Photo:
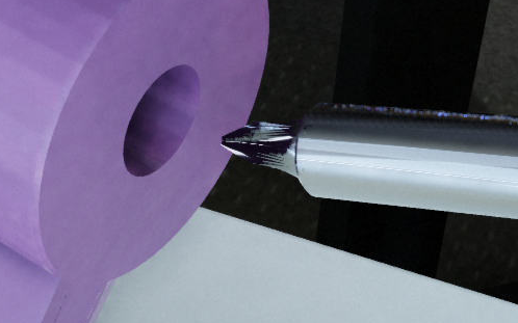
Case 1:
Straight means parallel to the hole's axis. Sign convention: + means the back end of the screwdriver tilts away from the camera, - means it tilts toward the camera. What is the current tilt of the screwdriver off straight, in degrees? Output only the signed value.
-10
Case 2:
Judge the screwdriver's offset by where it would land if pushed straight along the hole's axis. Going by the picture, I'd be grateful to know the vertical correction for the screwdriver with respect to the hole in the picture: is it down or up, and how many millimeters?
Down, 1.1 mm
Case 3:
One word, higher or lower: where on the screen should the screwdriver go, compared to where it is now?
lower
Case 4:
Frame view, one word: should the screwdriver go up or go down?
down
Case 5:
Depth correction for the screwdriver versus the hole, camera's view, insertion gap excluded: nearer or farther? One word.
farther
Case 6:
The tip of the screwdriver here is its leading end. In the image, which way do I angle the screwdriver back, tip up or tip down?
Tip up
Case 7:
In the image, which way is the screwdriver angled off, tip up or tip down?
Tip down
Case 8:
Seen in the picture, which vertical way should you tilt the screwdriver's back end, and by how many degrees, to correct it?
Down, 19°
